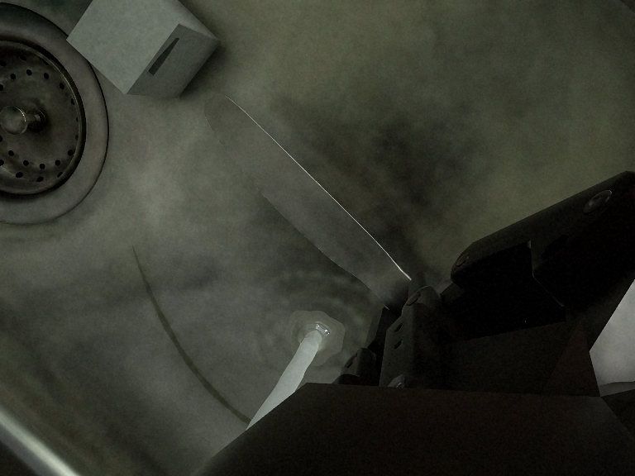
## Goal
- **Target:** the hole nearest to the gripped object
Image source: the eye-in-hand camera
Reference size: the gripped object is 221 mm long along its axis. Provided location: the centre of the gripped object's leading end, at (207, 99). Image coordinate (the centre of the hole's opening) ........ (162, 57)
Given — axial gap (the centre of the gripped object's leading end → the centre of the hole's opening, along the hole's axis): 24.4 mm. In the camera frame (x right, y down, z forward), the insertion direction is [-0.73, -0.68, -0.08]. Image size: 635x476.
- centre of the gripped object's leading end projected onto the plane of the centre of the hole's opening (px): (160, 56)
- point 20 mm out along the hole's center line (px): (200, 93)
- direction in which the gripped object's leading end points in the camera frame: [-0.70, -0.71, 0.11]
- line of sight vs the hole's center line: 68.6°
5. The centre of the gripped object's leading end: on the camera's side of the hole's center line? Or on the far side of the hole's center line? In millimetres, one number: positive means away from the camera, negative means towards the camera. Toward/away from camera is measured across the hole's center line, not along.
-2.3
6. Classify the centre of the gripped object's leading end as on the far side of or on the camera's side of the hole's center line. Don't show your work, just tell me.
camera's side
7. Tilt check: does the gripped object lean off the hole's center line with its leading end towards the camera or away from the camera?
away
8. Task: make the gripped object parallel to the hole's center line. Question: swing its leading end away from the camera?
no
